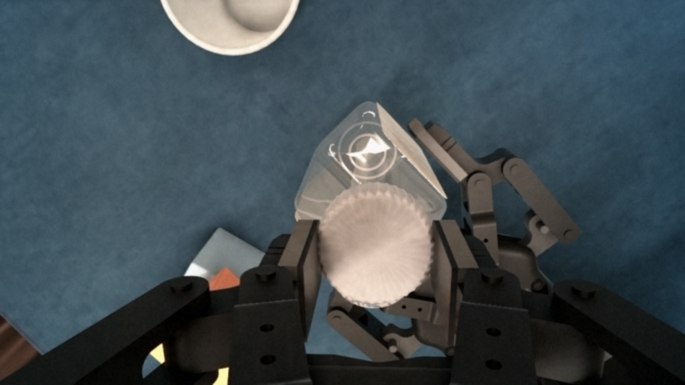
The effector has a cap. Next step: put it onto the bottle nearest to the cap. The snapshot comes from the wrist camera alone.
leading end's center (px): (374, 236)
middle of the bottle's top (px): (373, 271)
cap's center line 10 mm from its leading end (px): (374, 245)
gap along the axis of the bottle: 10 mm
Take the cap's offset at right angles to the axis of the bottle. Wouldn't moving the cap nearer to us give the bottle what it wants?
No
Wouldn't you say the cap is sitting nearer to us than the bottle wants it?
Yes
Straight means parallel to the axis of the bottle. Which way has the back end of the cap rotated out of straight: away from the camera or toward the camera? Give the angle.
Toward the camera, 6°
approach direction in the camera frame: [0.04, -0.30, 0.95]
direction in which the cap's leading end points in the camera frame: [0.06, -0.21, 0.98]
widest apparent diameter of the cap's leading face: 112 px
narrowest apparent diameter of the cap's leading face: 106 px
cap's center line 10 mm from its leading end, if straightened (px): (375, 248)
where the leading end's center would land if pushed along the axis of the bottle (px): (374, 225)
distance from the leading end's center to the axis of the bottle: 18 mm
